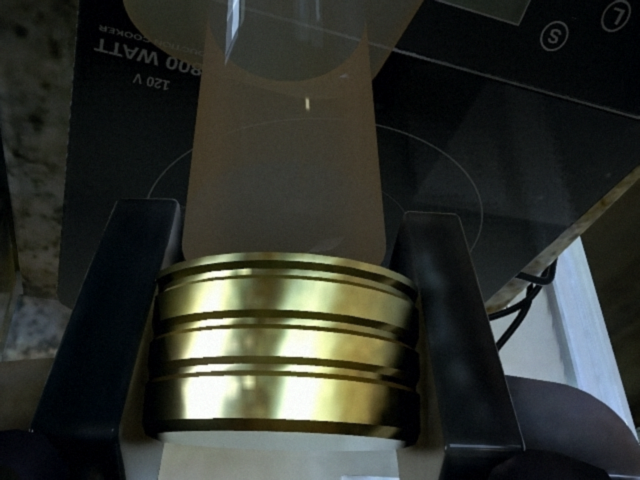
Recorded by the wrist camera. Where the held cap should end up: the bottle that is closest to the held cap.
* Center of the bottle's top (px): (284, 251)
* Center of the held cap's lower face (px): (286, 294)
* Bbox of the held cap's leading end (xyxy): [151, 250, 420, 325]
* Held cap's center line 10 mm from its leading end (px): (282, 381)
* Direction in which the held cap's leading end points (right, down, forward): [0.03, -0.94, 0.35]
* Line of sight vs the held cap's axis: 74 deg
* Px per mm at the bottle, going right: 8.2
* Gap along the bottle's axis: 6.3 mm
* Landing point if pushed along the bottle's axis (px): (287, 249)

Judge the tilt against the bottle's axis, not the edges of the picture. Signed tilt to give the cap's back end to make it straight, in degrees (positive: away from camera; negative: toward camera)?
-14°

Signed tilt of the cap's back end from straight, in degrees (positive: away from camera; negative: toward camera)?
+14°

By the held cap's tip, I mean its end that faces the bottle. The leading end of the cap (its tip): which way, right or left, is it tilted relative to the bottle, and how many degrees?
Right, 2°
